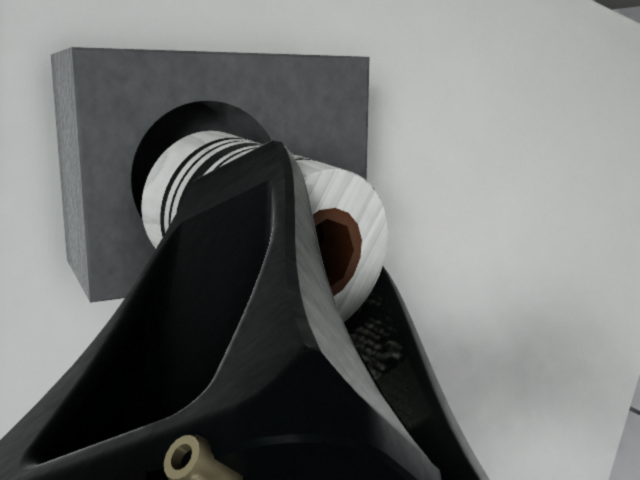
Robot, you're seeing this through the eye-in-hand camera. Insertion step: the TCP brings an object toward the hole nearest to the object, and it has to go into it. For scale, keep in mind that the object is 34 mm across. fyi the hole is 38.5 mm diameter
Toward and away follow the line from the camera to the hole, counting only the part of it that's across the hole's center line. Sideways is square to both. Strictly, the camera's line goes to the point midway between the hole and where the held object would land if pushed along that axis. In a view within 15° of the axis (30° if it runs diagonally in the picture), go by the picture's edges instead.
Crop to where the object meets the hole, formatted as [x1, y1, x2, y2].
[20, 80, 340, 400]
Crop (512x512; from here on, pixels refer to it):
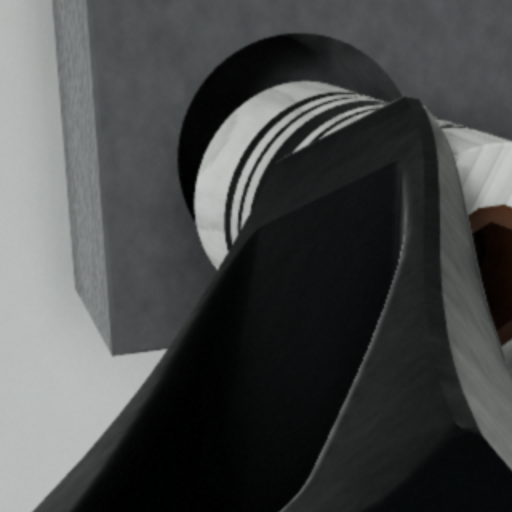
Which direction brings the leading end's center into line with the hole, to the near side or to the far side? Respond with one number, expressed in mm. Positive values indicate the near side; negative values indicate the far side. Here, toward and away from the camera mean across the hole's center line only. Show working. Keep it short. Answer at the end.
Leading end at (299, 192), hole at (303, 158)
Gap along the axis ≈ 5.0 mm
Pushed straight in, it lands at (289, 187)
Its miss has a component of 0.7 px to the near side
Scale that way ≈ 6.15 px/mm
Offset = 0.7 / 6.15 = 0.1 mm
Final answer: -0.1
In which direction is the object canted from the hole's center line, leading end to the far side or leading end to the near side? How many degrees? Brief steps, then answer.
Leading end at (299, 192)
30 mm back along its center line: (411, 246)
If it were straight, that would be at (371, 228)
The difference has a component of 45.6 px to the far side
At about 7.01 px/mm, that's 45.6 / 7.01 = 6.5 mm
Its back end leans asin(6.5 / 30) = 13° that way, so its leading end points to the near side
Final answer: 13° to the near side
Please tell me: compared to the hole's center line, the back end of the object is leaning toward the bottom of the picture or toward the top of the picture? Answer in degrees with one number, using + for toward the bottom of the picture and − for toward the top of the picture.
0
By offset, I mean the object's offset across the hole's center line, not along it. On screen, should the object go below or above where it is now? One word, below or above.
above
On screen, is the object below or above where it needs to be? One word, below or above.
below
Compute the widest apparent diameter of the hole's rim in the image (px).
246
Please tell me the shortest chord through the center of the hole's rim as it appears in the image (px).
236
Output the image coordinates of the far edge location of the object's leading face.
(381, 228)
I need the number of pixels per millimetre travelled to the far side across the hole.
6.1
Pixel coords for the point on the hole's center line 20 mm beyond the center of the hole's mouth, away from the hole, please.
(347, 176)
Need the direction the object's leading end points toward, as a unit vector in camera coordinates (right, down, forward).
[-0.62, -0.28, 0.74]
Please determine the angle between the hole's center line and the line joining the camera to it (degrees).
19
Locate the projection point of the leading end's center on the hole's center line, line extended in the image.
(313, 163)
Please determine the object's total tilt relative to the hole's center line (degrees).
13
